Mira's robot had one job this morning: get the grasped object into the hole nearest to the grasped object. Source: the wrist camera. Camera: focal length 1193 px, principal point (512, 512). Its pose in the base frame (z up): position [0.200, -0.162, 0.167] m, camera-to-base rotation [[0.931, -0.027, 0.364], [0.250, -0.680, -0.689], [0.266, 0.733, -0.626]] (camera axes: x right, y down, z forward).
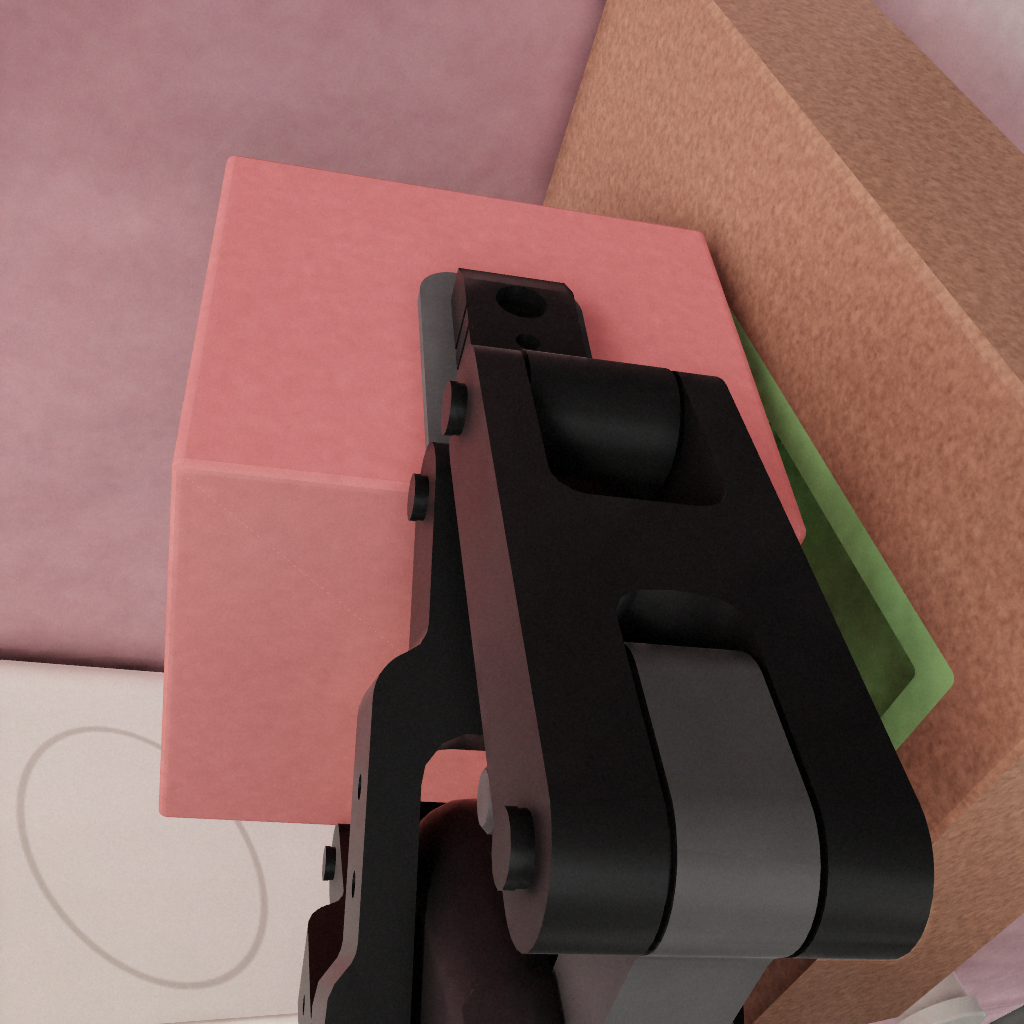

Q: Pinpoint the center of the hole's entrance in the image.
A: (713, 636)
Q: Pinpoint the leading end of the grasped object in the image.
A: (669, 537)
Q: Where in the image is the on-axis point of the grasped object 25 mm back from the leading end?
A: (515, 521)
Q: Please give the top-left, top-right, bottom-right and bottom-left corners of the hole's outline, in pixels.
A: (718, 334), (917, 672), (708, 927), (586, 614)
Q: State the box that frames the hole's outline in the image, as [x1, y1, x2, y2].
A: [586, 334, 917, 927]
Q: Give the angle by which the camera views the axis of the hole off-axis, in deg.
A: 59°
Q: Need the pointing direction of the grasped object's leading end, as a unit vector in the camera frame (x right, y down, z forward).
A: [0.97, 0.10, 0.21]
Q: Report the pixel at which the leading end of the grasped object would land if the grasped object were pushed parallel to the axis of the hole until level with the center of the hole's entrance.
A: (723, 535)
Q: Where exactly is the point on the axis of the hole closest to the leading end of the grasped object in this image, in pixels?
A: (660, 640)
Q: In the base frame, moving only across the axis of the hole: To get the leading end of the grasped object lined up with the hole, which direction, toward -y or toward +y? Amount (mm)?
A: -y, 14.1 mm
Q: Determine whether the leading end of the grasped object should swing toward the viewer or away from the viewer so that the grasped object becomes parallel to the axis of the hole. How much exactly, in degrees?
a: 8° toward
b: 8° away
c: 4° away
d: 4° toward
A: b
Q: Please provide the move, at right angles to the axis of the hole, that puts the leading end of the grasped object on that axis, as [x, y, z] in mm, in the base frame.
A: [0.0, -14.1, 9.6]
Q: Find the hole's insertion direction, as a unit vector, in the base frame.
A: [1.00, 0.00, 0.00]
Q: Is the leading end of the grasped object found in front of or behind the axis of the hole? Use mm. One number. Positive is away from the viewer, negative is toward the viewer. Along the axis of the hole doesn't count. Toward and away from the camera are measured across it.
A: -5.3
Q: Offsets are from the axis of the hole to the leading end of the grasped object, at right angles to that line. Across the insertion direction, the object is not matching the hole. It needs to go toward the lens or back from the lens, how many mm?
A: Back from the lens, 5.3 mm.
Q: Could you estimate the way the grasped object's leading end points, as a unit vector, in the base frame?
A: [0.98, 0.03, 0.20]
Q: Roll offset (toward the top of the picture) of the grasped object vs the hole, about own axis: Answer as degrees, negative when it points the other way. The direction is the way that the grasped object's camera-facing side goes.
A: 1
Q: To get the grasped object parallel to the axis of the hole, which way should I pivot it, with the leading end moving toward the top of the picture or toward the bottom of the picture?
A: up
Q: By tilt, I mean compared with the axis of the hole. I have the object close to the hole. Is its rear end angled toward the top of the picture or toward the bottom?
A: Top
